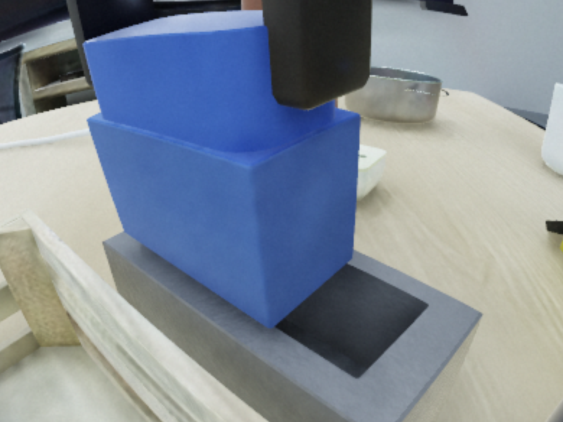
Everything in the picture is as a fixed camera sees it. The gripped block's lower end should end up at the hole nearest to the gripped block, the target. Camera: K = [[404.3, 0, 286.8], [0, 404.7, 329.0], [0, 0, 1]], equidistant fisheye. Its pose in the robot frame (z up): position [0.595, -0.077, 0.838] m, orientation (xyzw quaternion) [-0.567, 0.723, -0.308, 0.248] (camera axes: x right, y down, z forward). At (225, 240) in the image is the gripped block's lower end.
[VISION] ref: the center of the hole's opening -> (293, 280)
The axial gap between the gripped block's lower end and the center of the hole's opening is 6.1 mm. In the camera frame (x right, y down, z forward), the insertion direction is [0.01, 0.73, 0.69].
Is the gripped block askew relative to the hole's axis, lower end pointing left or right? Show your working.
Lower end at (225, 240)
50 mm back along its center line: (193, 57)
If it were straight, that would be at (208, 52)
The difference has a component of 12.6 px left
At about 4.65 px/mm, that's 12.6 / 4.65 = 2.7 mm
Its top leans asin(2.7 / 50) = 3° that way, so its lower end points right
So: right
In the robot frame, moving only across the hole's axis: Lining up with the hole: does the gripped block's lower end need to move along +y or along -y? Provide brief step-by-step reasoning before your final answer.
Move right ≈ 17.2 mm, along [-0.15, -0.99, 0.00]
Move farther from the camera ≈ -12.0 mm, along [0.99, -0.15, 0.00]
y: 17.2 × -0.99 + -12.0 × -0.15 = -15.2 mm
So: -y
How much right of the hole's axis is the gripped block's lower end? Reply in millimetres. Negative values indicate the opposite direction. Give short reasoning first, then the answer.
Lower end at (225, 240), hole at (293, 280)
Gap along the axis ≈ 6.1 mm
Pushed straight in, it lands at (227, 258)
Its miss has a component of 63.9 px left
Scale that way ≈ 3.72 px/mm
Offset = 63.9 / 3.72 = 17.2 mm
So: -17.2
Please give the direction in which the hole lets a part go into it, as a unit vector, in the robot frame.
[0.00, 0.00, -1.00]
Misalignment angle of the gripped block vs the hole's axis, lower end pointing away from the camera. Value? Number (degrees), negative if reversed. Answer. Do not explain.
6
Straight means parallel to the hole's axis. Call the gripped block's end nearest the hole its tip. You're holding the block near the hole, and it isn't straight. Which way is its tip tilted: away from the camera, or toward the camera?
away
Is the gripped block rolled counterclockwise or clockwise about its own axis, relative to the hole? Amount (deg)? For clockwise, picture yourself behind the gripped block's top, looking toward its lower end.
1° counterclockwise
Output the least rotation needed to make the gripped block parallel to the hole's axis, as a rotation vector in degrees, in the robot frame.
[4, 6, 0]
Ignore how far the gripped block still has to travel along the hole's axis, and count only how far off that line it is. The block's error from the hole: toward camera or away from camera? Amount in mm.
Away from camera, 12.0 mm.
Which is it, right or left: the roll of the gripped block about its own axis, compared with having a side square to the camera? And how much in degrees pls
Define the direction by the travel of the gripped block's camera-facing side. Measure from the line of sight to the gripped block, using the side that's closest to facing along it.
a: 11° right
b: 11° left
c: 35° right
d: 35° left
c
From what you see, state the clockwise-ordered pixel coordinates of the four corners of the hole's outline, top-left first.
(173, 261), (253, 220), (430, 304), (357, 379)
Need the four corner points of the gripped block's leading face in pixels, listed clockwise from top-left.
(123, 231), (198, 185), (354, 256), (270, 329)
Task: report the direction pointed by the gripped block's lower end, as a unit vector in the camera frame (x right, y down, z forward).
[0.05, 0.64, 0.76]
